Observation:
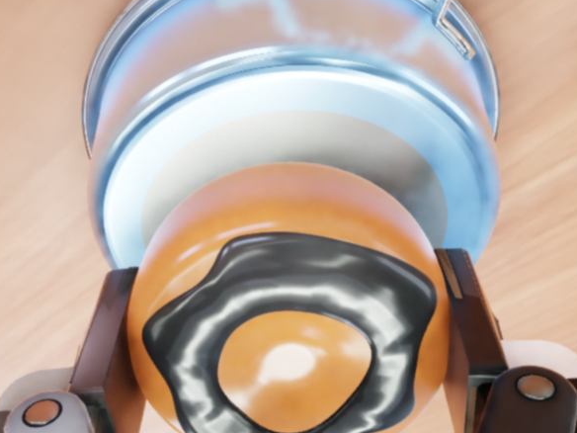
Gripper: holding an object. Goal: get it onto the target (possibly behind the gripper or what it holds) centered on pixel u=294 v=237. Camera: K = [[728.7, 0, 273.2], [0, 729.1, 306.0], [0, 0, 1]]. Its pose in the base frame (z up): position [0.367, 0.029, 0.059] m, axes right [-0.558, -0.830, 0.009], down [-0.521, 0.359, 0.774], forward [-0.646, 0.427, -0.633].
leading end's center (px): x=288, y=290
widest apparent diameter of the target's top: 403 px
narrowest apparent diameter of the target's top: 291 px
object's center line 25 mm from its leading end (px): x=289, y=371
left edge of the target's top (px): x=97, y=244
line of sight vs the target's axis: 45.4°
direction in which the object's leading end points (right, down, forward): [0.01, -0.59, 0.81]
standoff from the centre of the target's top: 14.8 mm
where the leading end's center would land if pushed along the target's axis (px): x=287, y=238
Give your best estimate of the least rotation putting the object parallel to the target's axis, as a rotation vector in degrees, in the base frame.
[-7, -13, 0]
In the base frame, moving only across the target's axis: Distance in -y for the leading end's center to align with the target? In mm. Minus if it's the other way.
1.4
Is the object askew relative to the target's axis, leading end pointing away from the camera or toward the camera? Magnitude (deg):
away, 14.7°
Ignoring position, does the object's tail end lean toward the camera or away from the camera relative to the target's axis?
toward
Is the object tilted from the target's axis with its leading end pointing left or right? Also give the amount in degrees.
right, 0.6°
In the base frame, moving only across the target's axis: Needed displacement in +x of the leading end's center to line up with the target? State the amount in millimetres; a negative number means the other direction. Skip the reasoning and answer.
-0.6
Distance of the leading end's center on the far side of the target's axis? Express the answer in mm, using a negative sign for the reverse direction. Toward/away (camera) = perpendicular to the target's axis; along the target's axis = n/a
0.2
